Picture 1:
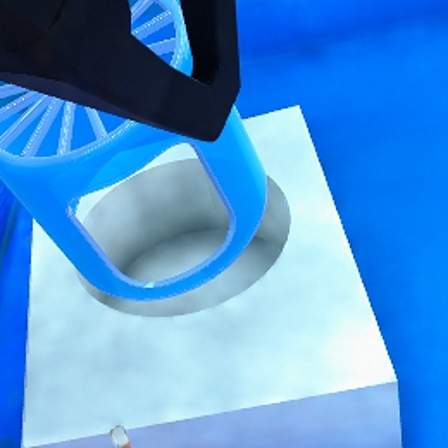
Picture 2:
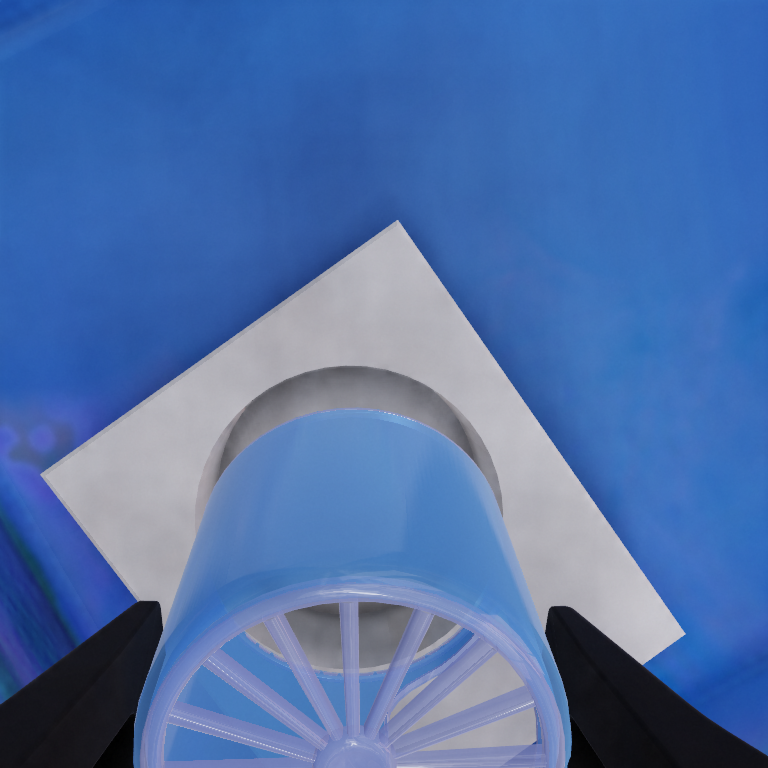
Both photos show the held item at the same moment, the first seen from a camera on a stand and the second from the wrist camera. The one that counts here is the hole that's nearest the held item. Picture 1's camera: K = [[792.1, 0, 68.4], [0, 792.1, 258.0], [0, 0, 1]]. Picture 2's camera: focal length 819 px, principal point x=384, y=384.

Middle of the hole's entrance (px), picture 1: x=177, y=230
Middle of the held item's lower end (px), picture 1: x=162, y=207
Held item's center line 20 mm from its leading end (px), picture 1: x=133, y=163
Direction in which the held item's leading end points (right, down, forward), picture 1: [0.44, 0.50, 0.74]
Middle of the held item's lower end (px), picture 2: x=352, y=550
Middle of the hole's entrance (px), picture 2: x=350, y=519
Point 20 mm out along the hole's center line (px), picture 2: x=352, y=546
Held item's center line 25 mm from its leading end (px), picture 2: x=353, y=629
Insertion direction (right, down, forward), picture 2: [-0.06, -0.07, 1.00]
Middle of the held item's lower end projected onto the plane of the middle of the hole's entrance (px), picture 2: x=351, y=534
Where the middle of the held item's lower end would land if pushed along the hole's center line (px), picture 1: x=172, y=238
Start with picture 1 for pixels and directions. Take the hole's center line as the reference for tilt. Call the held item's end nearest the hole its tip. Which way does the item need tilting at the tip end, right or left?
Left
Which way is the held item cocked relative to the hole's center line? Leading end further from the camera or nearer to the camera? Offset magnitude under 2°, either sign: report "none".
Further
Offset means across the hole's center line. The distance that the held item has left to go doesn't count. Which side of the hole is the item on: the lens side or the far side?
the lens side
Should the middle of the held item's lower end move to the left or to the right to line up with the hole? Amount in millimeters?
Right, 2 mm
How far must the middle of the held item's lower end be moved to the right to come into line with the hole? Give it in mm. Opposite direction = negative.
+2
